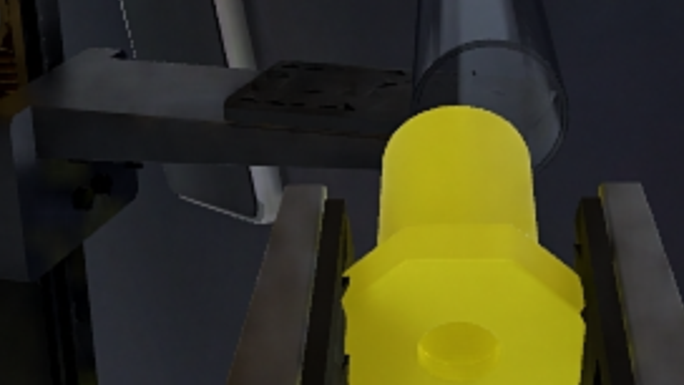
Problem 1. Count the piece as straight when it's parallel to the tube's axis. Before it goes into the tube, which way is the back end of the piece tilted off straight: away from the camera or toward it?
The back end is tilted 17° away from the camera.

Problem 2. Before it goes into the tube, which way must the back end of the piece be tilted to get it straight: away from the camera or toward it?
The back end must be tilted 17° toward the camera.

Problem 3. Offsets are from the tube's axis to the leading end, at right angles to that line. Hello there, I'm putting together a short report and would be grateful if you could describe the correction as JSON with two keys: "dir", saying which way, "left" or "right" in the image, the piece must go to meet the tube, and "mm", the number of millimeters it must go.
{"dir": "right", "mm": 4.1}
